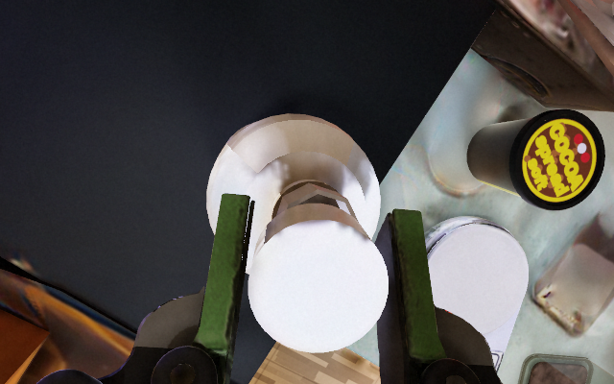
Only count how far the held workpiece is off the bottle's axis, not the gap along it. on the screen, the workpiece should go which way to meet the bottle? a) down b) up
b
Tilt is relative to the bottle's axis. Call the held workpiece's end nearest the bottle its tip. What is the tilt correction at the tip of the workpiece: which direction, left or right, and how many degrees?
Left, 6.7°
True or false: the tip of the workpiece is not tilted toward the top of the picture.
False
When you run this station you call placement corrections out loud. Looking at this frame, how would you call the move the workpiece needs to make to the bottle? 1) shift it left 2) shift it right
2
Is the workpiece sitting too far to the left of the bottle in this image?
Yes
